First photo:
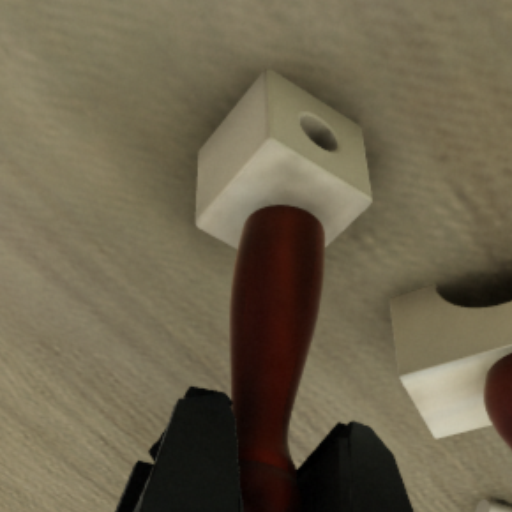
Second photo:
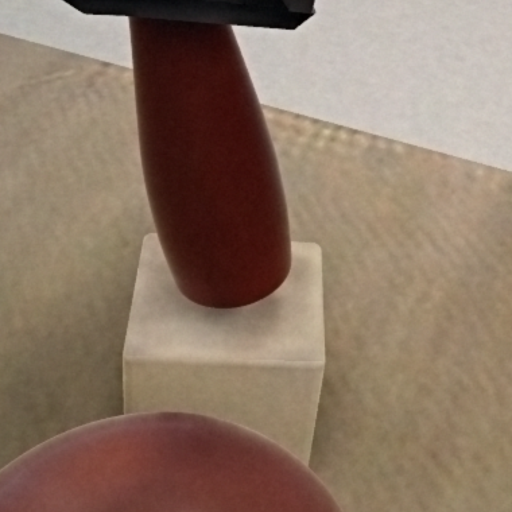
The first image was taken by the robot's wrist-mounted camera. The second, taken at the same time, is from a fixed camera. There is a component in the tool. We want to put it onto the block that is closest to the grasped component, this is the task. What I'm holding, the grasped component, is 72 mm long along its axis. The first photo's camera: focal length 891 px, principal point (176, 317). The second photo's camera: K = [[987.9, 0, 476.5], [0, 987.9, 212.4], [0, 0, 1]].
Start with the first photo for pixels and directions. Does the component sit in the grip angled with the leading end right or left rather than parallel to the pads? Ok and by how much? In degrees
1.3° left
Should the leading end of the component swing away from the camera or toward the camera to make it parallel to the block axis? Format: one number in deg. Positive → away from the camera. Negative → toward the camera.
+10.6
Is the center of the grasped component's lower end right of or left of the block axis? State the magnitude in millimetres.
0.4 mm right
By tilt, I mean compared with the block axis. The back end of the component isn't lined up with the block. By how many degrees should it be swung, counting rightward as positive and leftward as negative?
+5.9°
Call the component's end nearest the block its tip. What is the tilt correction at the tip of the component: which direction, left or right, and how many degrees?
Left, 5.9°
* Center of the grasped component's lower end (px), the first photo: (284, 230)
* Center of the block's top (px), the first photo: (281, 216)
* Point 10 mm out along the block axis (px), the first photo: (282, 245)
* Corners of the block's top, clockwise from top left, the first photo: (269, 139), (375, 203), (292, 282), (192, 227)
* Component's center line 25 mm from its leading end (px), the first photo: (272, 324)
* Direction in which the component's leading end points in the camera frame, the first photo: [0.16, -0.82, 0.54]
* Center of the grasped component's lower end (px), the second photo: (234, 270)
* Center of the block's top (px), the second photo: (230, 291)
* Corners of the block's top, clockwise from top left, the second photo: (143, 228), (322, 239), (326, 360), (121, 354)
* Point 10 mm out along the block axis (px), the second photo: (234, 243)
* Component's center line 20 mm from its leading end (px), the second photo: (211, 167)
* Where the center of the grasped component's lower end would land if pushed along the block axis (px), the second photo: (232, 293)
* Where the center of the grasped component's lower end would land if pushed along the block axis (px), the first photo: (283, 216)
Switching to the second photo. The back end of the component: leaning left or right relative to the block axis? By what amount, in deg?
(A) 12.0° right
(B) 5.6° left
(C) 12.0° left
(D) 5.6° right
C
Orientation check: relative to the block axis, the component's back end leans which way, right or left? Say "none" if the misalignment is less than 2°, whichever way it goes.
Left
